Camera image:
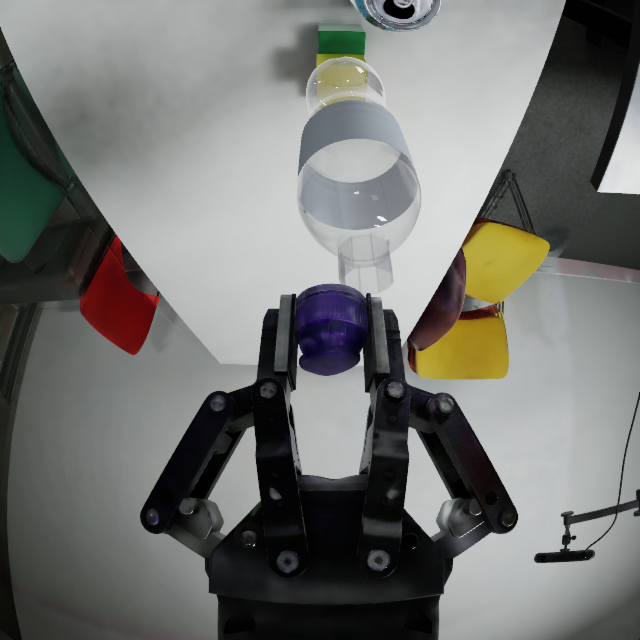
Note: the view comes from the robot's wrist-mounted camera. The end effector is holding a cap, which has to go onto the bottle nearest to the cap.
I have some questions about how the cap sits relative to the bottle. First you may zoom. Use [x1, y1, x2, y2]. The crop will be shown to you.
[210, 220, 400, 410]
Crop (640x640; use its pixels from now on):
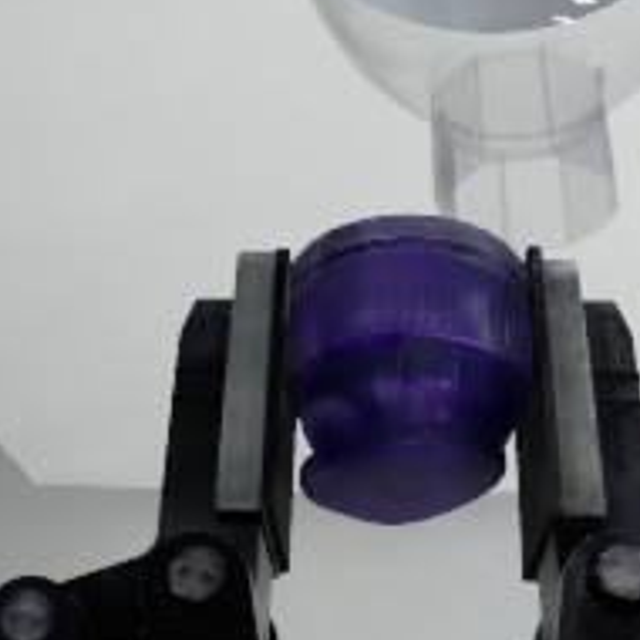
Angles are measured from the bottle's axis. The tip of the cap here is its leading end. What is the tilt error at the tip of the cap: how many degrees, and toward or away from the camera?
6° away from the camera
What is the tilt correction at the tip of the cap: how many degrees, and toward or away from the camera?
6° toward the camera
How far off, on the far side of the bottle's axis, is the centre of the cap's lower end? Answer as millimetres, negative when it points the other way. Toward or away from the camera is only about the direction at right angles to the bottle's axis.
-3
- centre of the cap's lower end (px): (407, 289)
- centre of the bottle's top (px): (528, 206)
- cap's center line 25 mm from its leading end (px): (407, 462)
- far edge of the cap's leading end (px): (415, 353)
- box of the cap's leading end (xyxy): [286, 211, 528, 353]
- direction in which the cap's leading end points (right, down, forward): [0.01, -0.85, 0.53]
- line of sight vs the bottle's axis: 57°
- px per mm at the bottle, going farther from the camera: 3.9
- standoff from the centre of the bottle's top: 14 mm
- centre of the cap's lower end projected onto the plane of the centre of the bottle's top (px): (406, 199)
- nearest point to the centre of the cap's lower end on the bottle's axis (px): (535, 294)
